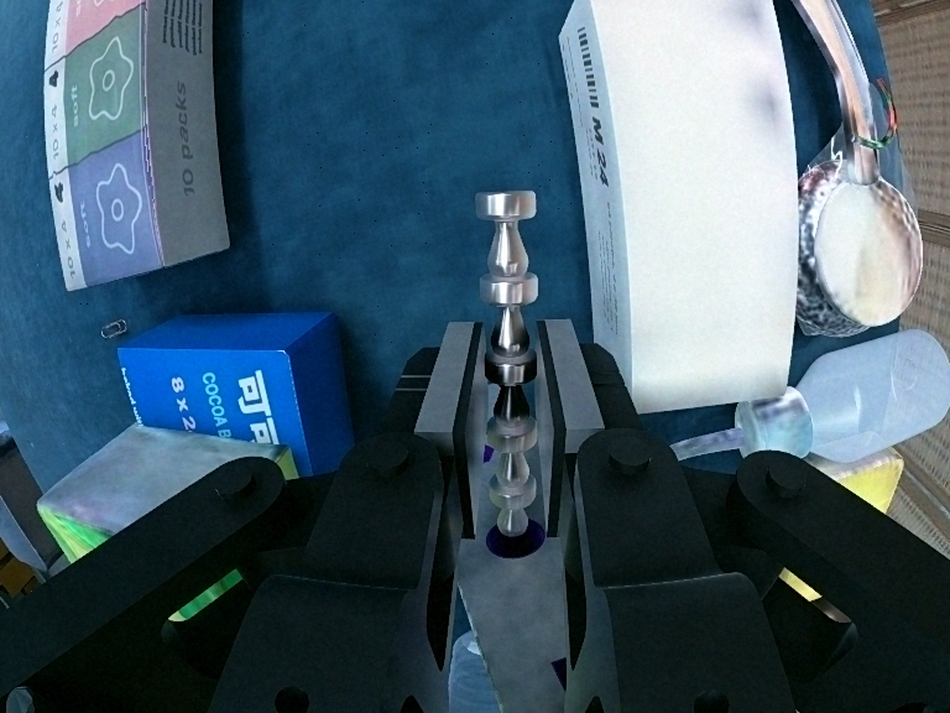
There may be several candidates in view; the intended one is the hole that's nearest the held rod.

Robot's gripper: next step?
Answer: Tilt the held rod's back end 6.3° left, pivoting on its leading end. Then push it straight in.
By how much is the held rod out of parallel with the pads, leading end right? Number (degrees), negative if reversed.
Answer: 0.0
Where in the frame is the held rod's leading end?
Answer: [512, 529]
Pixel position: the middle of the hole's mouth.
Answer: [515, 537]
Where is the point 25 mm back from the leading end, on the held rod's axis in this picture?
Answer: [512, 447]
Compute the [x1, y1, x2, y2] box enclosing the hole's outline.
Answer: [488, 519, 542, 557]
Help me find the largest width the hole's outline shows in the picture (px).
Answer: 55
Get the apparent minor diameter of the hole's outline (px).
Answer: 37
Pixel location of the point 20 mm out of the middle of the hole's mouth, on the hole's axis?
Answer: [505, 475]
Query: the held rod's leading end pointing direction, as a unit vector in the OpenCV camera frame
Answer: [0.05, 0.93, 0.36]
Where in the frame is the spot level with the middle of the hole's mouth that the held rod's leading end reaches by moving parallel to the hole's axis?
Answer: [513, 536]
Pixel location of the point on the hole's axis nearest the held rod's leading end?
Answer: [514, 530]
